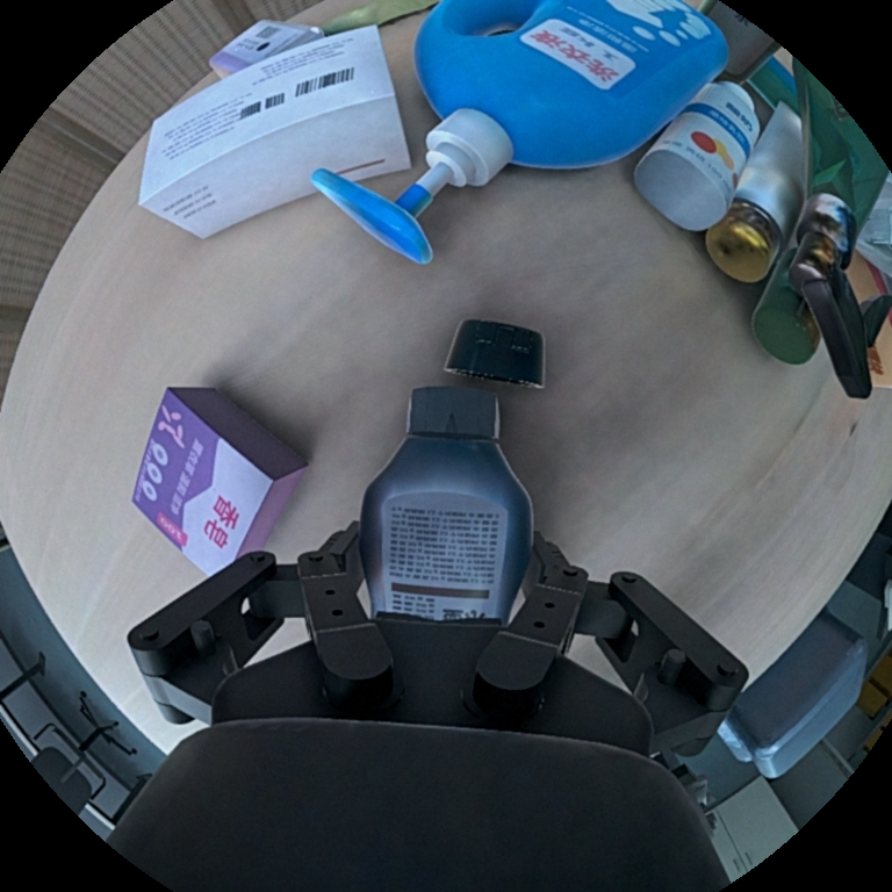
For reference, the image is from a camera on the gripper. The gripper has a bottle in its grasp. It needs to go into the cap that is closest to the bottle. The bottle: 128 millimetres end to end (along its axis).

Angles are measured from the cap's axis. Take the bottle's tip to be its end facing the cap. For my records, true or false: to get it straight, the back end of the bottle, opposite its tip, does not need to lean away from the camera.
False

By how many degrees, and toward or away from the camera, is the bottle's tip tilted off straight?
11.8 degrees, away from the camera.

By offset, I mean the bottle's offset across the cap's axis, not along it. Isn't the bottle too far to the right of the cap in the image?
No

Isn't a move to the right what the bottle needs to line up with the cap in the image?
Yes

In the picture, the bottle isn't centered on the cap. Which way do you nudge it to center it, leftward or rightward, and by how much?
Rightward, 13.7 mm

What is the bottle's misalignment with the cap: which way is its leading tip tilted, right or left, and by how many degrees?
Left, 6.6 degrees

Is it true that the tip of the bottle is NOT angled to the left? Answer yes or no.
no
